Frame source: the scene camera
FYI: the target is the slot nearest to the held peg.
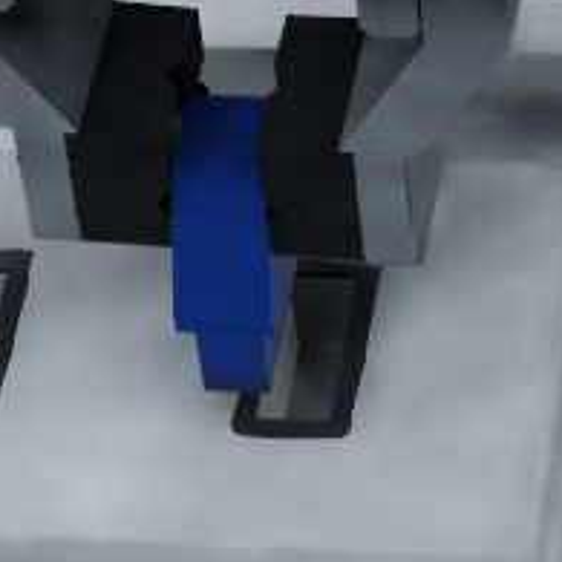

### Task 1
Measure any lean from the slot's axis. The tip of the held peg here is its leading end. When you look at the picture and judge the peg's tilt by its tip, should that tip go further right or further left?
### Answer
The tip should go further right.
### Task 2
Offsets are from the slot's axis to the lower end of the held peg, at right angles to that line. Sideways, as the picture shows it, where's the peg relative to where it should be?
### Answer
Too far left
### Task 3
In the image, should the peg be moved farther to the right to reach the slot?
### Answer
Yes
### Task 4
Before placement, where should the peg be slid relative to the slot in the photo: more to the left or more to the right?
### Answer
It should be slid more to the right.
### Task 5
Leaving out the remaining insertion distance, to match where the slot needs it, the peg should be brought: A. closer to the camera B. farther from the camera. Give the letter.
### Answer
B
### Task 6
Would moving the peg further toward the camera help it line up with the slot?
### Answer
No
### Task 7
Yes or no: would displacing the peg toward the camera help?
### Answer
No
